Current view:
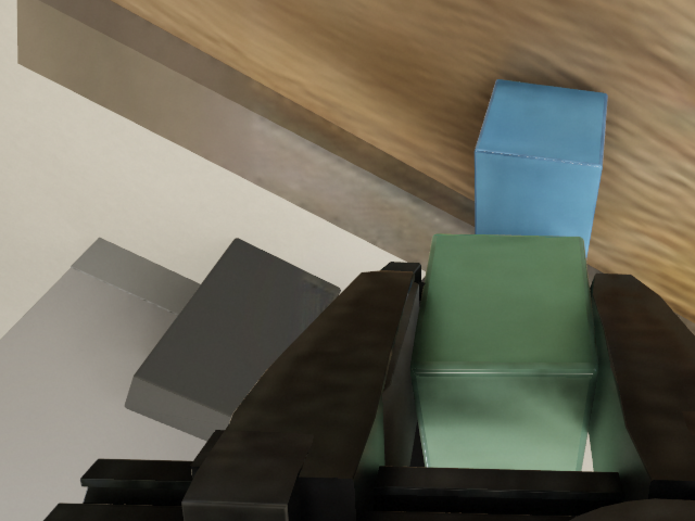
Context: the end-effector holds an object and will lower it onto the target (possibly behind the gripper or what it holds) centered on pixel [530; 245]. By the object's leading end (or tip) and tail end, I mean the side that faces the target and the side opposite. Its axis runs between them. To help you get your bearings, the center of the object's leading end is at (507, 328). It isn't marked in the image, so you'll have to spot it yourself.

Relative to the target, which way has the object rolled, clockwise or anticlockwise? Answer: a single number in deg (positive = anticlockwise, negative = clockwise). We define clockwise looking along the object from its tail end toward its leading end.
2
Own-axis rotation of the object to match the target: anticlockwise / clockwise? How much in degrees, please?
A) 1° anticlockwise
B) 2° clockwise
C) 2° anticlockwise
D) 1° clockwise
B
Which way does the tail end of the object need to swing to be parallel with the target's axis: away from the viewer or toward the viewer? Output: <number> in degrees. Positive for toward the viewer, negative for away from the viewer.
-4
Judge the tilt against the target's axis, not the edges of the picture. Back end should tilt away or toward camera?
away
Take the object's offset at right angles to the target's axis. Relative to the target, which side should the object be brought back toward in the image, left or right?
Right
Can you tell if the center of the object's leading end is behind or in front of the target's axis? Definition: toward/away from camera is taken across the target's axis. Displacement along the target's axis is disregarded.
behind
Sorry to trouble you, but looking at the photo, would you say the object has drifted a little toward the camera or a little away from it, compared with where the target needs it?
away
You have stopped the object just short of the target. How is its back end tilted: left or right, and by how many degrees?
Right, 9°
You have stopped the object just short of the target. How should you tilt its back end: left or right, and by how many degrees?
Left, 9°
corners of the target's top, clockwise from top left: (472, 147), (605, 166), (576, 323), (474, 305)
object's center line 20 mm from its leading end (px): (505, 413)
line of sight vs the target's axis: 50°
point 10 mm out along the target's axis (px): (524, 276)
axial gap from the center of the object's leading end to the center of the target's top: 23.3 mm
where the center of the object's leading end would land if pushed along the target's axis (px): (523, 250)
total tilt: 10°
